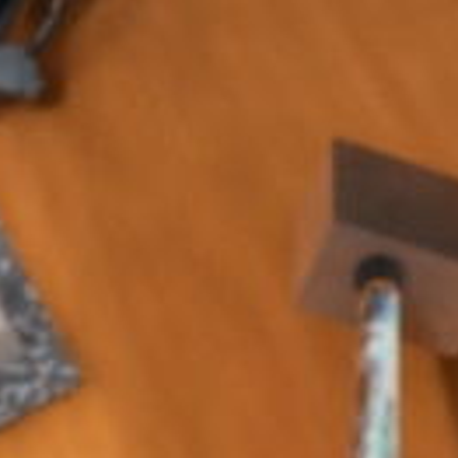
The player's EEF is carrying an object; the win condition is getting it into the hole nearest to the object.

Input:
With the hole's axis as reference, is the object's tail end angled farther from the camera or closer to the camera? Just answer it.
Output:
closer
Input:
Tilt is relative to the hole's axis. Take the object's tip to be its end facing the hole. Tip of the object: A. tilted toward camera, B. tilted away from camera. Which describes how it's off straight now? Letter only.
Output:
B
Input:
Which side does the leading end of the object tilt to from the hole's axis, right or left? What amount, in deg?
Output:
0.8° right
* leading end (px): [380, 290]
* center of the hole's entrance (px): [380, 277]
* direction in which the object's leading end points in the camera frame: [-0.01, -0.49, 0.87]
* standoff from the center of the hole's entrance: 4 mm
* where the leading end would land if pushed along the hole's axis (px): [379, 279]
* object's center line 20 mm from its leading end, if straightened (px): [385, 359]
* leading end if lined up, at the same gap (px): [381, 288]
